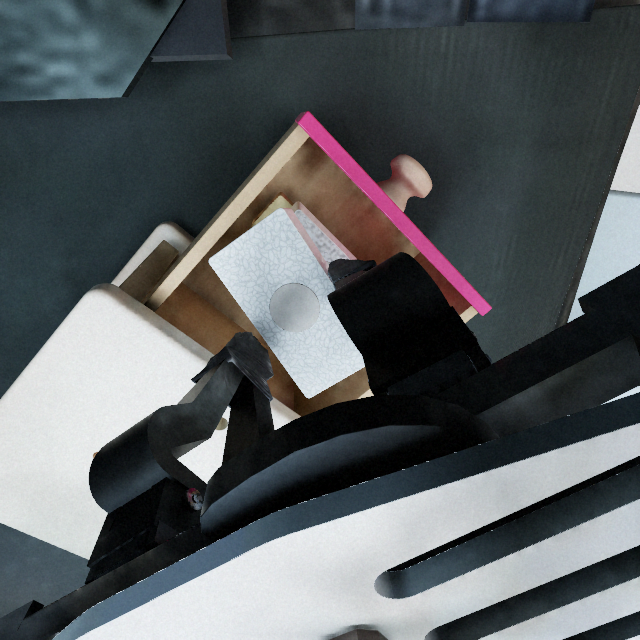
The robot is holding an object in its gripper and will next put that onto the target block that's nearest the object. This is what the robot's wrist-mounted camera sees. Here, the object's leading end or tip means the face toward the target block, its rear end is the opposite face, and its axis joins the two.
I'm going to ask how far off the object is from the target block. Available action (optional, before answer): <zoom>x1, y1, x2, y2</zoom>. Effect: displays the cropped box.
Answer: <zoom>130, 50, 480, 400</zoom>
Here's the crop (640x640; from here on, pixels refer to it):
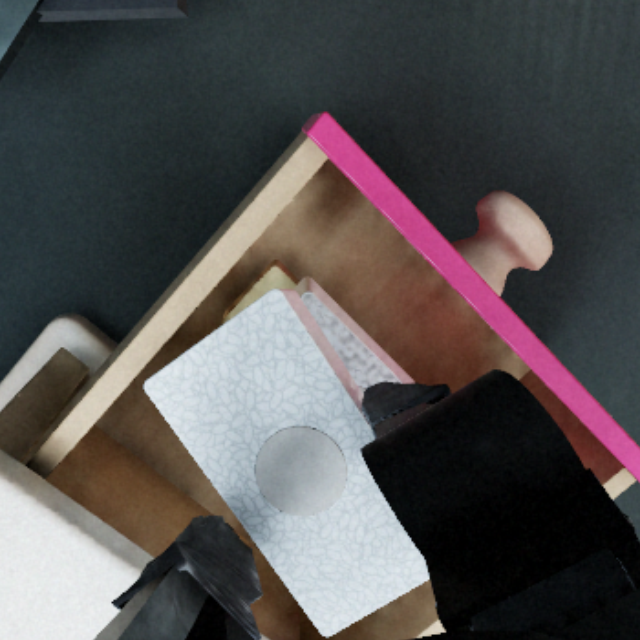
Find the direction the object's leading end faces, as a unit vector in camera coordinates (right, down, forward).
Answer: [0.08, -0.26, 0.96]
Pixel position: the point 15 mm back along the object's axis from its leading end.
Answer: (305, 468)
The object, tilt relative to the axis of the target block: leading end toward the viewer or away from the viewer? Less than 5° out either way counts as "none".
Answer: away
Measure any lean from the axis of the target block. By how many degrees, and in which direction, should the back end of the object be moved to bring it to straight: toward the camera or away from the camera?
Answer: 13°, away from the camera
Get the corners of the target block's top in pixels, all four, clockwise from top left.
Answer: (308, 287), (477, 456), (389, 532), (217, 382)
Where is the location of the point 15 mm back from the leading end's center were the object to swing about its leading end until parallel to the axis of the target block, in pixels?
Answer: (315, 481)
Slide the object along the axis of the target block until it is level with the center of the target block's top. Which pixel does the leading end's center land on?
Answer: (311, 404)
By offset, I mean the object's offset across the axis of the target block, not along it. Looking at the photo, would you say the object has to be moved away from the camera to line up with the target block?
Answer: Yes
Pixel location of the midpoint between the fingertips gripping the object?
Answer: (304, 471)
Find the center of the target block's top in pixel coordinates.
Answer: (352, 420)
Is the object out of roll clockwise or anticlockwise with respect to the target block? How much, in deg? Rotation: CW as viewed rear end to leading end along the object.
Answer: clockwise, 11°
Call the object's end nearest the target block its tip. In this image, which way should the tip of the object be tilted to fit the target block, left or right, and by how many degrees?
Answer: Left, 7 degrees
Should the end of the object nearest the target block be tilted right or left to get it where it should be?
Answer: left
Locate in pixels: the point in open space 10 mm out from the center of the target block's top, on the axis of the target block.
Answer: (354, 434)
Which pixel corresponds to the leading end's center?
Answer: (313, 454)
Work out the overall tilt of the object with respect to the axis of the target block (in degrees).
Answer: 15°
